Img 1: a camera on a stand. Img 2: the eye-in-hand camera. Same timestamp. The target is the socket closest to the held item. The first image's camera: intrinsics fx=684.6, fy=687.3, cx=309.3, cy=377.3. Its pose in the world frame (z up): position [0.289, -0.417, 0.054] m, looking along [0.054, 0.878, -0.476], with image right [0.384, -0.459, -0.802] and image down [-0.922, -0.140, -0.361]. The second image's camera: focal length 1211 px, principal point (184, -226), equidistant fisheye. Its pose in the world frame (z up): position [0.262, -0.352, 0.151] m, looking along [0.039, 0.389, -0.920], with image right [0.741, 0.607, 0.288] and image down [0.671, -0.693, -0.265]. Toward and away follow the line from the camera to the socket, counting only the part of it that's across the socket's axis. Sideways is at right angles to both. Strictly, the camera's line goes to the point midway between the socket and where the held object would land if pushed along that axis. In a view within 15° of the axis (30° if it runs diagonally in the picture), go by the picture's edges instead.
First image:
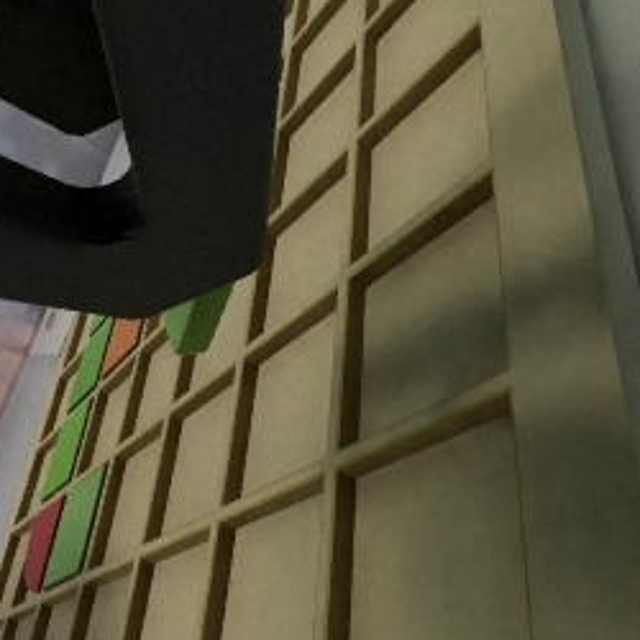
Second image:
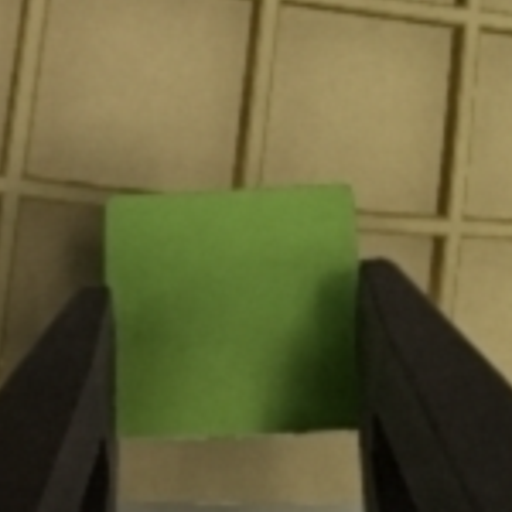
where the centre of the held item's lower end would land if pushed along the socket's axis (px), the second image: (161, 281)
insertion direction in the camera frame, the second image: [-0.29, 0.26, 0.92]
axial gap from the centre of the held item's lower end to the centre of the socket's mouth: 27 mm
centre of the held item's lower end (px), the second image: (234, 316)
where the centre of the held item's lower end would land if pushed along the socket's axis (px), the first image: (385, 300)
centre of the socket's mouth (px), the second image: (119, 315)

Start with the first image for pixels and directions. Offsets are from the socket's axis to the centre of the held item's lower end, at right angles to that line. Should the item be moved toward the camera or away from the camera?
toward the camera

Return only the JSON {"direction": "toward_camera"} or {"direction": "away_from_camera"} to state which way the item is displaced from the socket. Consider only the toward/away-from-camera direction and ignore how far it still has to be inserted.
{"direction": "away_from_camera"}

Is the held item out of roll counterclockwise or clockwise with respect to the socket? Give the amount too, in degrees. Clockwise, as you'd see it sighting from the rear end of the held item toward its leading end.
7 degrees counterclockwise

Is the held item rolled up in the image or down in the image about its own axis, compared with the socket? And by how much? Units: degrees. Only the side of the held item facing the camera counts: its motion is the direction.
7 degrees up
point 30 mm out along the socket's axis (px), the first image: (188, 190)

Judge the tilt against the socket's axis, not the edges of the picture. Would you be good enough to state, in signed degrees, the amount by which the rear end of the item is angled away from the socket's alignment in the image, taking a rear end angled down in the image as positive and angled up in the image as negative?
+27°

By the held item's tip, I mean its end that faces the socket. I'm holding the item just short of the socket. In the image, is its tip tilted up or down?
Up
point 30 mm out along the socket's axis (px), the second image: (193, 364)
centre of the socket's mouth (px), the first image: (411, 314)
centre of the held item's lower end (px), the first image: (202, 198)

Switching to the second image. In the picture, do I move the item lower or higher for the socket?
Move it lower in the picture.

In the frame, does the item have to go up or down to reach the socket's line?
It has to go down in the frame.

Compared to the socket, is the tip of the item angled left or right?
Right.

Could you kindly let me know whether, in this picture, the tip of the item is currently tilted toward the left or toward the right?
The tip is tilted toward the right.
